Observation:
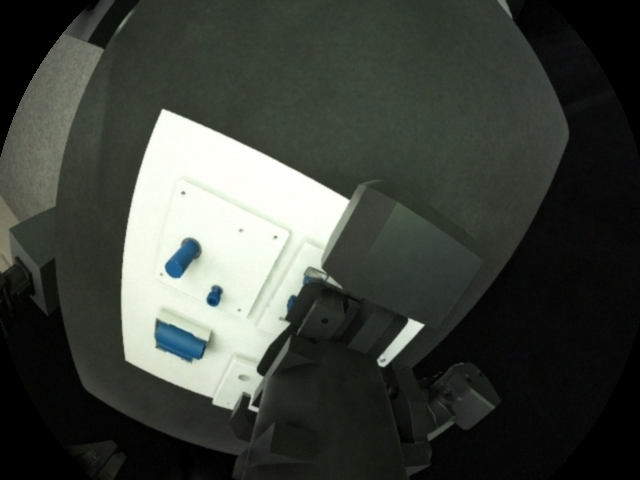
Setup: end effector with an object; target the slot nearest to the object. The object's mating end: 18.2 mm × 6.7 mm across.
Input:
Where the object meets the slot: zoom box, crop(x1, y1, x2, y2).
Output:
crop(280, 230, 380, 330)
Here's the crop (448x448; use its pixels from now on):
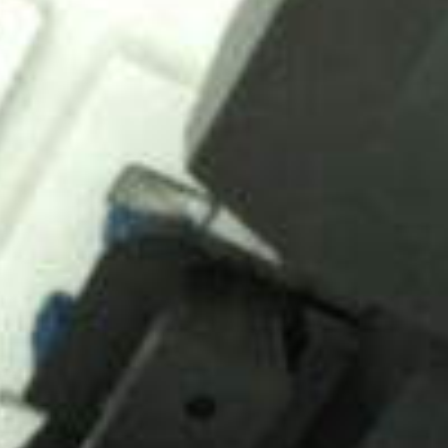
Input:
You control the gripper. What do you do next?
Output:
Swing the object's tail end 8° left and 2° toward the camera, pivoting on its leading end. Turn it 16° clockwise, as seen from its tail end. Move the object 0.0044 m right and 0.0011 m away from the camera. Then guide it straight in.
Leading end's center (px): x=146, y=225
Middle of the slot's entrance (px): x=163, y=203
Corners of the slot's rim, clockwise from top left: x=131, y=171, x=212, y=206, x=194, y=233, x=114, y=200
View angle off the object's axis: 36°
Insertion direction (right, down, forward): [-0.14, -0.38, 0.92]
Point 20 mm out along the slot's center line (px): x=176, y=255
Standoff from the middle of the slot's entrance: 0.0088 m
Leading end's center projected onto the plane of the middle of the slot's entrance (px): x=142, y=203
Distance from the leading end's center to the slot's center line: 0.0045 m
